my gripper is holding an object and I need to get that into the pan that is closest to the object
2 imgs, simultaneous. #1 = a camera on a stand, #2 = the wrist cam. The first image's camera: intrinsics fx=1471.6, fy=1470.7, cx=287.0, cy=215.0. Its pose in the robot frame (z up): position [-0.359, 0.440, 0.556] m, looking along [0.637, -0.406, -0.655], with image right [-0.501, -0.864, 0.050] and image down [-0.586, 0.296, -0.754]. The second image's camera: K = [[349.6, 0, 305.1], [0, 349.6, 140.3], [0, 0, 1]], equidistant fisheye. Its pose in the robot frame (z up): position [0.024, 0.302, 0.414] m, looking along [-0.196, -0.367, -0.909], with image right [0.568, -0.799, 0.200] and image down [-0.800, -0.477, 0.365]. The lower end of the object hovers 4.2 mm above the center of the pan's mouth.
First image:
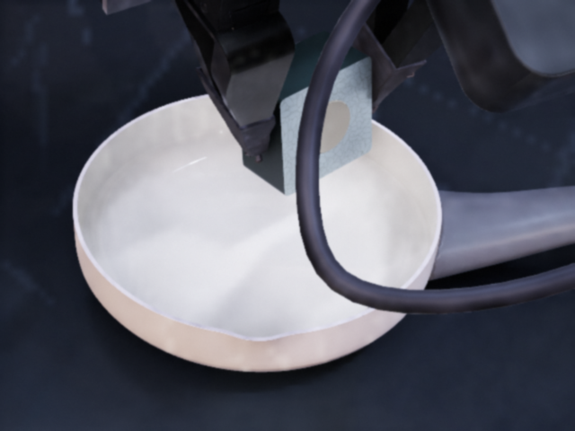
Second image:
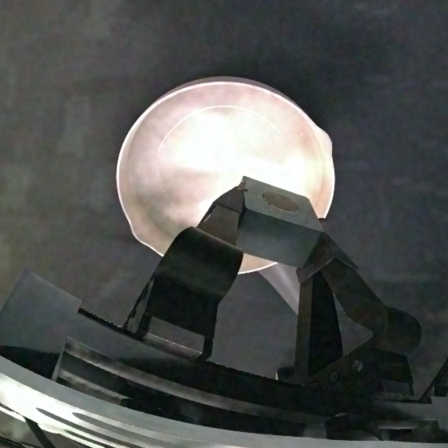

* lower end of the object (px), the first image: [307, 159]
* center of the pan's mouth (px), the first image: [254, 202]
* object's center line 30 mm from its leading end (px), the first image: [304, 81]
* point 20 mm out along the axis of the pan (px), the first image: [257, 152]
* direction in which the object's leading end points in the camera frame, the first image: [0.04, 0.78, 0.63]
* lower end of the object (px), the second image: [268, 203]
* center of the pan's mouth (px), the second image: [223, 190]
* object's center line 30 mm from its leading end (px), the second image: [275, 233]
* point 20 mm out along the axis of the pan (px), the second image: [223, 211]
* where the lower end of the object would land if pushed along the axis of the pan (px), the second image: [267, 199]
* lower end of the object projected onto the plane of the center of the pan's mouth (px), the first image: [307, 169]
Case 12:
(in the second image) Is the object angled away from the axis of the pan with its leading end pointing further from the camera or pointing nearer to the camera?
further
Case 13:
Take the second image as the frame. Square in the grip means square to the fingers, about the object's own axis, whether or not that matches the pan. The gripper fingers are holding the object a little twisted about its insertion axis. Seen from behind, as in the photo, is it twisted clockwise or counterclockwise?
Counterclockwise
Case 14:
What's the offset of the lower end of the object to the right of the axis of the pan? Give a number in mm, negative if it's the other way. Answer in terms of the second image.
23
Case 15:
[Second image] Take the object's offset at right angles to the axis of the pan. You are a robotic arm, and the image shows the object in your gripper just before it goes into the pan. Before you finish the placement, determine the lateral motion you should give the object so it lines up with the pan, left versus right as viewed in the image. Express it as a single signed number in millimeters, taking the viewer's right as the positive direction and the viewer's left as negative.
-23 mm
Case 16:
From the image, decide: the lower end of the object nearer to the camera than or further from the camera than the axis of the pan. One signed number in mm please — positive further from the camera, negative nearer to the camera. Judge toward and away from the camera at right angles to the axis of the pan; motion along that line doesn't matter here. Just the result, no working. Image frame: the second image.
8
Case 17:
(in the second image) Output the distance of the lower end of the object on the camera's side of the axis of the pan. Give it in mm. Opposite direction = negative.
-8
